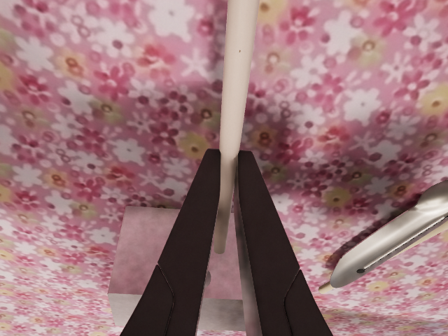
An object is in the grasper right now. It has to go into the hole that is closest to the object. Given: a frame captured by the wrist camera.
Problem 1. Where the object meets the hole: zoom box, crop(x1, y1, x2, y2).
crop(140, 190, 260, 310)
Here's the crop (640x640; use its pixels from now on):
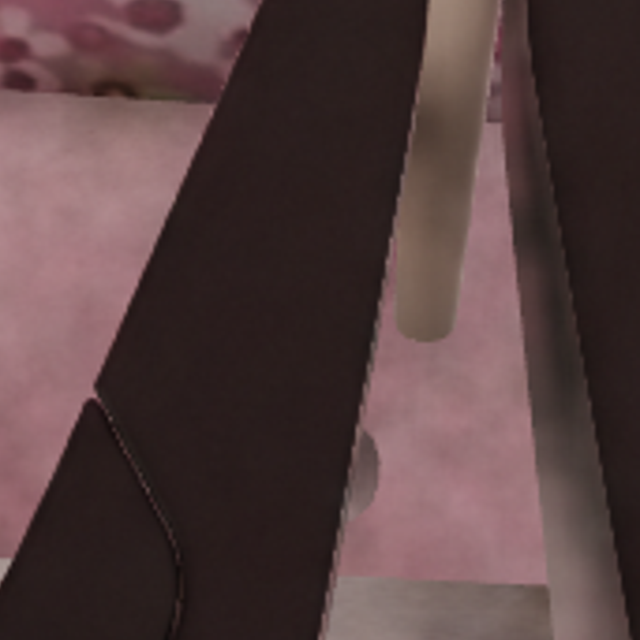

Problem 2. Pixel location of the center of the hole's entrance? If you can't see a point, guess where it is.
[320, 468]

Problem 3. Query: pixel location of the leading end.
[424, 319]

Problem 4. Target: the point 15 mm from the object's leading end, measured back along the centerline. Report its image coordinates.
[436, 200]

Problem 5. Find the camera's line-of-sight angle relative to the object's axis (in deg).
30

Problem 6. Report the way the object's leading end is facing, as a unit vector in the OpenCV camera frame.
[-0.06, 0.67, 0.74]

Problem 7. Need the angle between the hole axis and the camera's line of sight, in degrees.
26

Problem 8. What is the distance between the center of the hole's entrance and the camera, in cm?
16.9 cm

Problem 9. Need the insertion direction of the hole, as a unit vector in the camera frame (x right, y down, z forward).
[-0.11, 0.66, 0.74]

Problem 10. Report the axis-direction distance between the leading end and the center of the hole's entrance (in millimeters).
22.4

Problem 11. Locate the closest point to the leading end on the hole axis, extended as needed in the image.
[342, 322]

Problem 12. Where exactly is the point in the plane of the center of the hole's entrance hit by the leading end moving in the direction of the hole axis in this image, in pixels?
[394, 465]

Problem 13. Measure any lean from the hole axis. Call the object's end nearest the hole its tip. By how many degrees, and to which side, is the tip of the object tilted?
3° to the right

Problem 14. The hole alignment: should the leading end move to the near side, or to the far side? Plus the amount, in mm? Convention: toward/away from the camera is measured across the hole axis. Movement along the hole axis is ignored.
1.4 mm to the near side

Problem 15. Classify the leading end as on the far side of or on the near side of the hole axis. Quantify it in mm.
1.4 mm to the far side

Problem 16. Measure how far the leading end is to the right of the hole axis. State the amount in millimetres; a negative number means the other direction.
5.6

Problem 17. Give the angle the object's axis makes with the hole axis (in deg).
3
